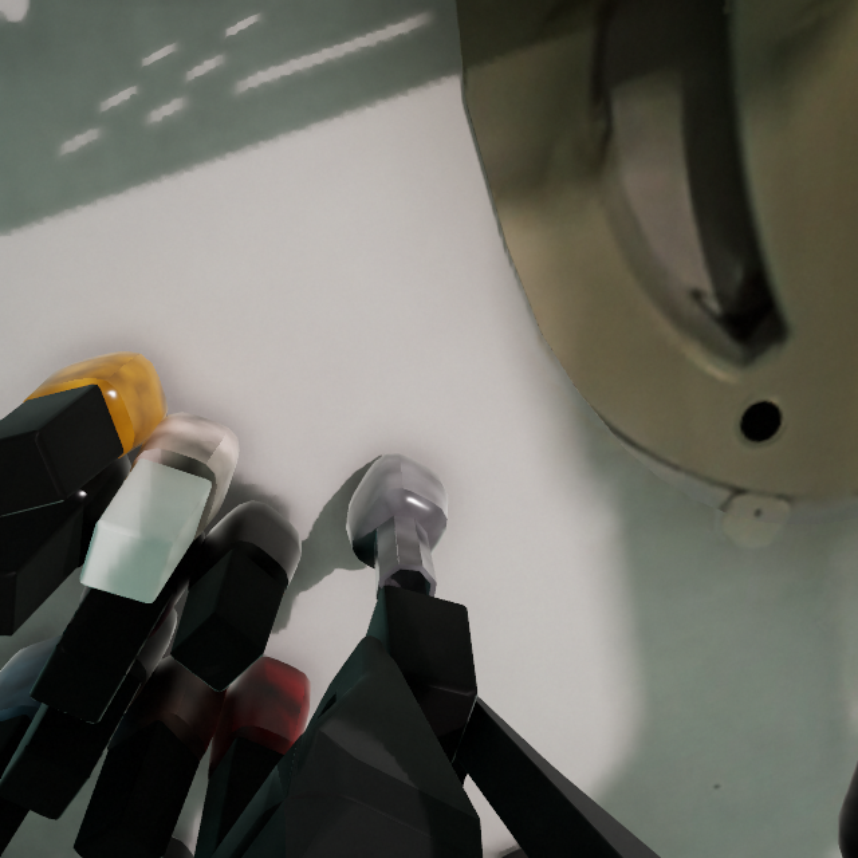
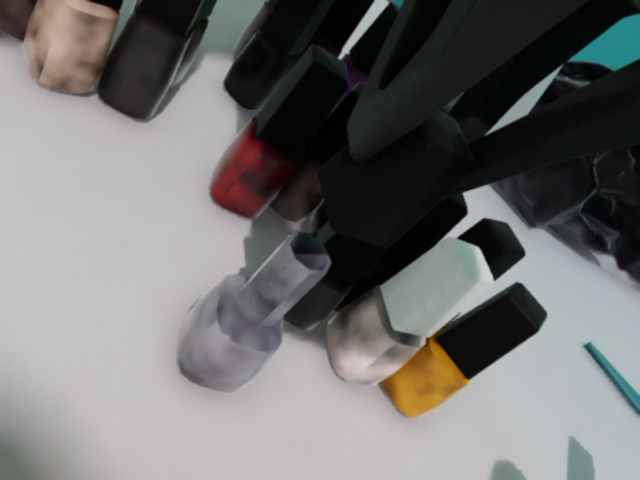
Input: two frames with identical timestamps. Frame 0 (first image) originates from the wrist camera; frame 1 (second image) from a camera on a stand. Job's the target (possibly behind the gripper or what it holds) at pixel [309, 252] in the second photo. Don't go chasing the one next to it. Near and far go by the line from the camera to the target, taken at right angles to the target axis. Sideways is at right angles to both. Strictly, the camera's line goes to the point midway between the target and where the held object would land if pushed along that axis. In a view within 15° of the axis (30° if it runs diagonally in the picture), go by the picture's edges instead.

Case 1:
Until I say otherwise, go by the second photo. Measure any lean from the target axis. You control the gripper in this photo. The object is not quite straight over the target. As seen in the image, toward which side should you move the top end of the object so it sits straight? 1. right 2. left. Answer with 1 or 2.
2
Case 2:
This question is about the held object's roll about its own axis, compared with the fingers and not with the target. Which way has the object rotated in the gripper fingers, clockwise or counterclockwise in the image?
Counterclockwise
